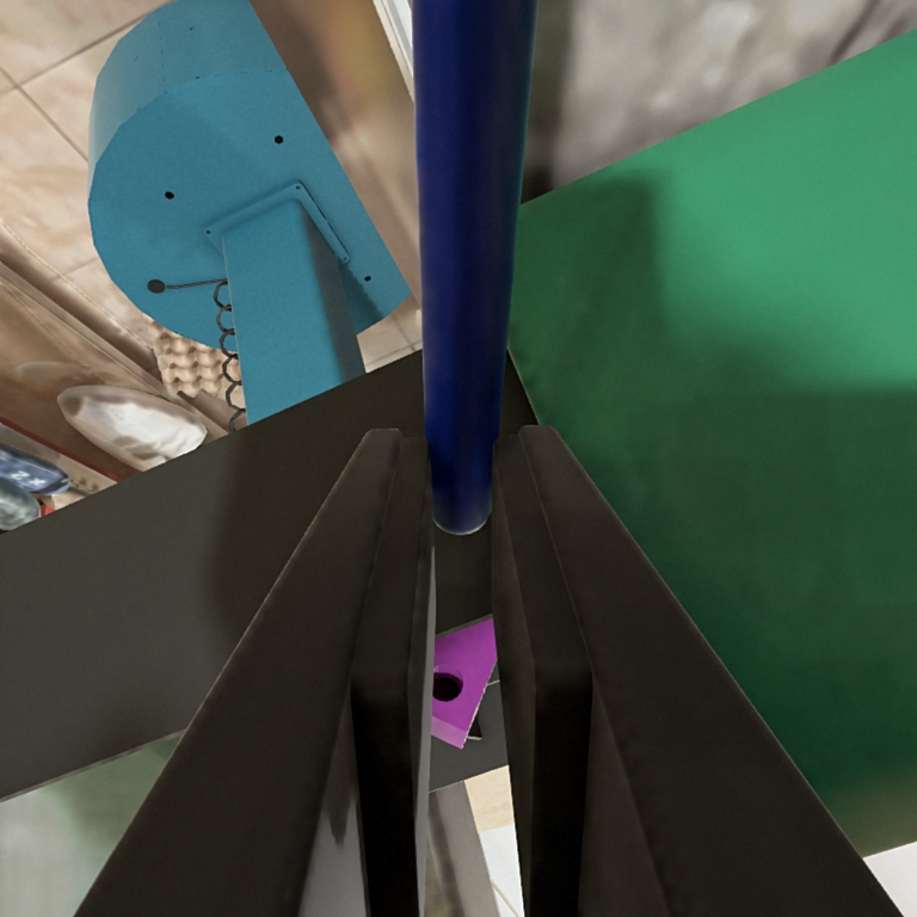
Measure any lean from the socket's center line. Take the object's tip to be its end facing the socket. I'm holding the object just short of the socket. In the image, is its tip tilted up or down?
Down
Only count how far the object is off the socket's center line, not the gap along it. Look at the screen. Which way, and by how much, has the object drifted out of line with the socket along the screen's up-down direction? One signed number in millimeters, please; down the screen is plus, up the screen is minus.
+4.2 mm
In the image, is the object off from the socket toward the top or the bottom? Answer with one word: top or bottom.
bottom
